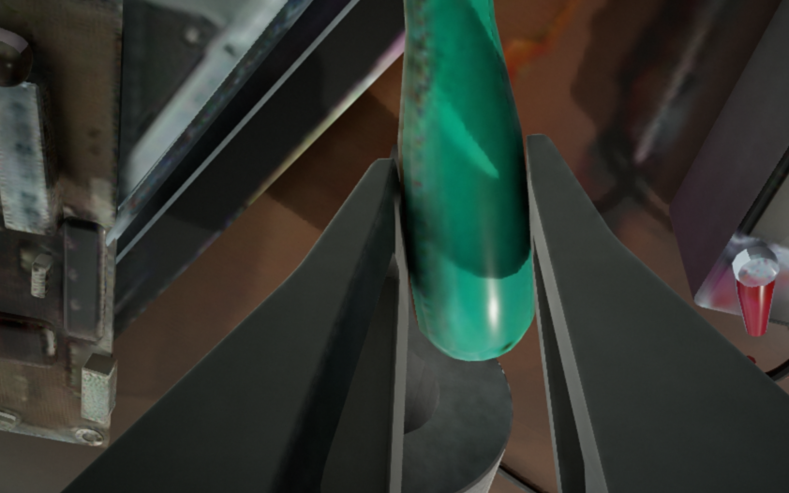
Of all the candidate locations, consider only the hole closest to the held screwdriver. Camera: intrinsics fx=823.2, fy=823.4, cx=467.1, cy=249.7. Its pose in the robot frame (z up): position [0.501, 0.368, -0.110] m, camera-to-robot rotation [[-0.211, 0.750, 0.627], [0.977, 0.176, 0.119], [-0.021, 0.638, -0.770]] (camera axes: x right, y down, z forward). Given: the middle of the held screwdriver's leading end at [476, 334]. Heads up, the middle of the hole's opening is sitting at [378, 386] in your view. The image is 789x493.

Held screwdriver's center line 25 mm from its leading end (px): [467, 215]
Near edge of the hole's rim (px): [363, 435]
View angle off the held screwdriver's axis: 49 degrees
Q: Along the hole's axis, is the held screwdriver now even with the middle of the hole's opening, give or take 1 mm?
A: No
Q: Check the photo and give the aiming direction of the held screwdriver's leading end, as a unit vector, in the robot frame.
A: [0.96, 0.28, 0.07]
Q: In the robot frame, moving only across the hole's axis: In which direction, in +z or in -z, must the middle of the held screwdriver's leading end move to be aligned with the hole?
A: -z
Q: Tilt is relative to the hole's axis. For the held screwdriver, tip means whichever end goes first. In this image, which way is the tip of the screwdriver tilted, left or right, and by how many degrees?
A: Right, 16 degrees
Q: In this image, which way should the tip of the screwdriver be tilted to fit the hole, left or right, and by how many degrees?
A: Left, 16 degrees
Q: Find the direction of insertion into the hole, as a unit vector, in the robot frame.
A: [1.00, 0.00, 0.00]
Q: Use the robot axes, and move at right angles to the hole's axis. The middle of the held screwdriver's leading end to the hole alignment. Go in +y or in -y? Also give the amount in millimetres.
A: 15 mm -y
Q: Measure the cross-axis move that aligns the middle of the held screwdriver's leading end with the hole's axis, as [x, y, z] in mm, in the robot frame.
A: [0.0, -14.7, -1.0]
